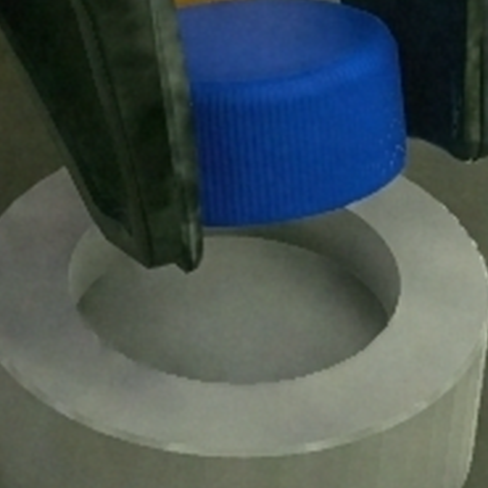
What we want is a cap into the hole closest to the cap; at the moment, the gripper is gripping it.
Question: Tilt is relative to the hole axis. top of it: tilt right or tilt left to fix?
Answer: right

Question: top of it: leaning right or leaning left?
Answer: left

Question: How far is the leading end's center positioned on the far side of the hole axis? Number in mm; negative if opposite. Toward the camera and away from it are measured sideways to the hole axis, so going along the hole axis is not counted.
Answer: -2.3

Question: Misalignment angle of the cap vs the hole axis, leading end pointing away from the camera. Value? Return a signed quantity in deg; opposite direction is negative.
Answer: -14

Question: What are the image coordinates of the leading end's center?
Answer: (252, 164)

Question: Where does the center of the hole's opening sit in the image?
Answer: (235, 274)

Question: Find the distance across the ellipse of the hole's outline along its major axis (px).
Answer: 332 px

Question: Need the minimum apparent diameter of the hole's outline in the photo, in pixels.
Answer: 204 px

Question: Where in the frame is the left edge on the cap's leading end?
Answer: (97, 177)

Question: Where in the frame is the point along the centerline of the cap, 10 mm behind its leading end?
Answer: (243, 70)

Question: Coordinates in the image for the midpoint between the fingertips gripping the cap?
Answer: (264, 158)

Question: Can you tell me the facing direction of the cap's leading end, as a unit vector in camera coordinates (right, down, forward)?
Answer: [0.06, 0.94, 0.33]

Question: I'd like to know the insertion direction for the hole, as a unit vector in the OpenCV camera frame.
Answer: [-0.08, 0.84, 0.54]

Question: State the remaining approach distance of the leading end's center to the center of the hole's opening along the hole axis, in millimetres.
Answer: 15.8 mm

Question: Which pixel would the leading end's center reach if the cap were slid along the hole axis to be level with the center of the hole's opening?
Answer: (246, 288)

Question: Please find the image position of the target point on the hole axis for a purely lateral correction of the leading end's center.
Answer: (241, 151)

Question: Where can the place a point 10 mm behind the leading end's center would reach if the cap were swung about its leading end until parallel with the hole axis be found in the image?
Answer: (257, 81)
